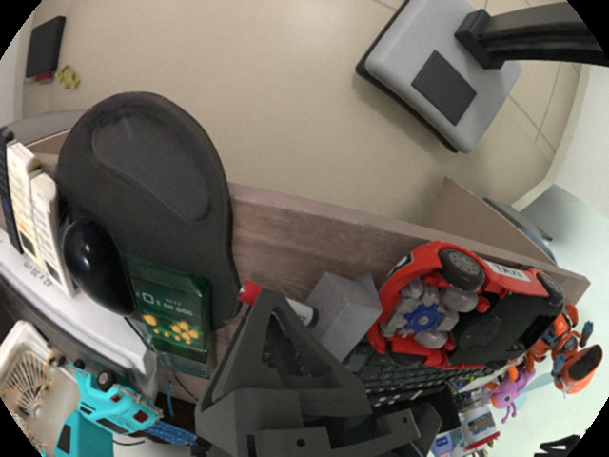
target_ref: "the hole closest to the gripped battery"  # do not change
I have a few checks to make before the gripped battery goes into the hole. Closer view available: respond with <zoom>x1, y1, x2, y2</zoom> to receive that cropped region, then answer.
<zoom>220, 240, 340, 360</zoom>
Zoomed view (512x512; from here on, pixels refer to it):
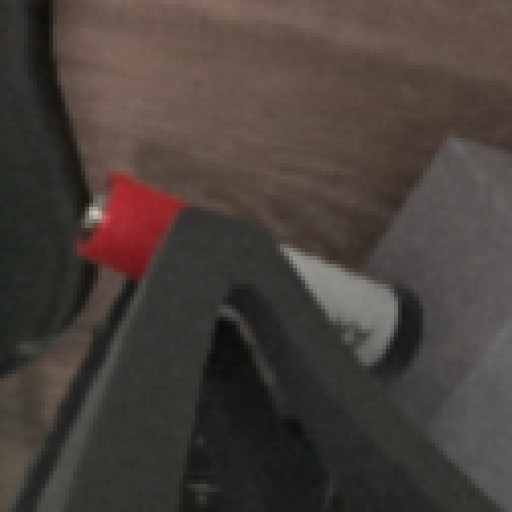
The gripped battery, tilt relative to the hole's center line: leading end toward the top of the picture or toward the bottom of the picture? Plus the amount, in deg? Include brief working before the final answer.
Leading end at (375, 329)
50 mm back along its center line: (88, 208)
If it were straight, that would be at (82, 257)
The difference has a component of 49.7 px toward the top of the picture
At about 6.97 px/mm, that's 49.7 / 6.97 = 7.1 mm
Its tail end leans asin(7.1 / 50) = 8° that way, so its leading end points toward the bottom of the picture
Answer: 8° down
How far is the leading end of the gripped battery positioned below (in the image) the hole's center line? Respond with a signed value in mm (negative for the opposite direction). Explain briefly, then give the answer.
Leading end at (375, 329), hole at (391, 332)
Gap along the axis ≈ 3.5 mm
Pushed straight in, it lands at (393, 332)
Its miss has a component of 0.1 px toward the bottom of the picture
Scale that way ≈ 6.06 px/mm
Offset = 0.1 / 6.06 = 0.0 mm
Answer: 0.0
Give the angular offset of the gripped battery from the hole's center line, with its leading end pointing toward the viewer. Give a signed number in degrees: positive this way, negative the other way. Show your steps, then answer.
If it were straight, the gripped battery would be seen about 55° from end-on
It's seen about 63° from end-on
Its tail end leans 63 - 55 = 8° away from the viewer, so its leading end points toward the viewer
Answer: 8
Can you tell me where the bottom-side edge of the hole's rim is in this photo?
(381, 379)
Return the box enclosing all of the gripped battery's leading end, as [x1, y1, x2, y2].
[351, 289, 400, 369]
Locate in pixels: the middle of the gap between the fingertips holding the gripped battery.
(197, 248)
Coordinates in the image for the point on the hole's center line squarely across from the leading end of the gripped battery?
(374, 328)
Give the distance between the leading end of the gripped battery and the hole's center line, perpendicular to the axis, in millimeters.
0.3
